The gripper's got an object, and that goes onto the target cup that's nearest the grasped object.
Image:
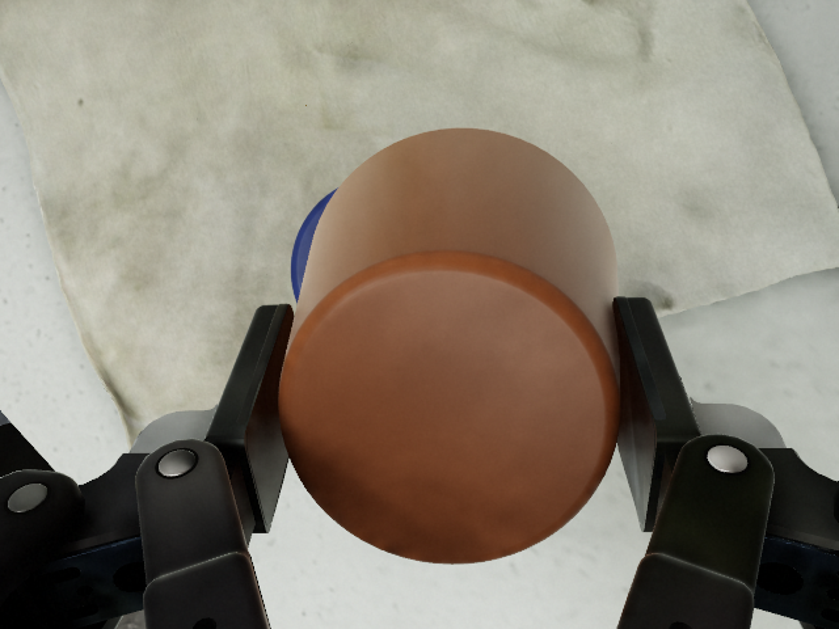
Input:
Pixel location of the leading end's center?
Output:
(460, 283)
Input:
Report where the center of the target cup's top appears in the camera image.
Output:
(382, 268)
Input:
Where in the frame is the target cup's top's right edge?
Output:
(475, 268)
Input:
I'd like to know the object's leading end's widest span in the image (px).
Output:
305 px
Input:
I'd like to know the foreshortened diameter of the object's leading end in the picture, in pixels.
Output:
292 px
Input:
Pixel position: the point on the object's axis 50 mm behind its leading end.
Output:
(453, 351)
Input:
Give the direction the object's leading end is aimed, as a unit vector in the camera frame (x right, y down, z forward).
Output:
[0.08, -0.30, 0.95]
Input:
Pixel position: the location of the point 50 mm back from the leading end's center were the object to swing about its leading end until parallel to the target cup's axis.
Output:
(454, 276)
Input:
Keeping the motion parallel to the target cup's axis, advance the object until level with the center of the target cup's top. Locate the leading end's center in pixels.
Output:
(462, 285)
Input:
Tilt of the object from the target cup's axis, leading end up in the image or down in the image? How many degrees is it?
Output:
up, 16.8 deg
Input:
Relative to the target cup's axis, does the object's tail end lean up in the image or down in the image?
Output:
down
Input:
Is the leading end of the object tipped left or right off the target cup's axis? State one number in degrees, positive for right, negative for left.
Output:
0.3
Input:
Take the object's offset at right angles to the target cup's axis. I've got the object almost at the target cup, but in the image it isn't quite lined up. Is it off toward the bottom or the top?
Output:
bottom
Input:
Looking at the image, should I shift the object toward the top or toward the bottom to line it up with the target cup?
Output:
Shift it toward the top of the image.
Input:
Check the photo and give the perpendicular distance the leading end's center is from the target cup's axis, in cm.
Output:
2.31 cm
